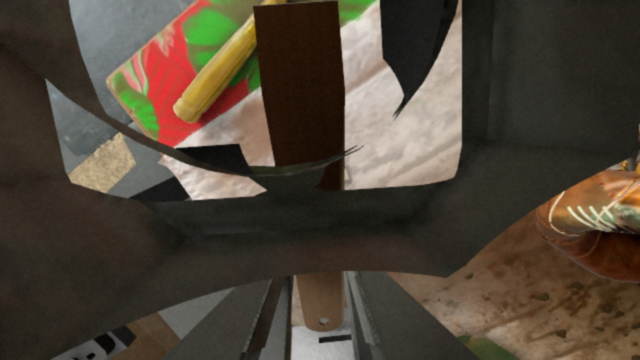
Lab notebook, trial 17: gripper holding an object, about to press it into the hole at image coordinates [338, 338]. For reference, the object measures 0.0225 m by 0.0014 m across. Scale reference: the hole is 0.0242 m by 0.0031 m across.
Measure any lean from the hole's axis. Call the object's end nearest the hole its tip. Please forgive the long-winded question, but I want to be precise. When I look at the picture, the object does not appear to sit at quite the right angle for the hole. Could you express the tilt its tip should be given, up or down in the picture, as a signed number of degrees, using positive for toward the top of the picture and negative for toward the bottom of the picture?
+7.0°

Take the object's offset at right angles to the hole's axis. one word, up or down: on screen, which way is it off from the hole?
up

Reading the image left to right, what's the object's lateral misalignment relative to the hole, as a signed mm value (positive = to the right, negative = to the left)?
-7.8 mm

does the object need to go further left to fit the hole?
no

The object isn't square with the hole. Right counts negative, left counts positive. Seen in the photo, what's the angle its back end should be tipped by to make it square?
10.4°
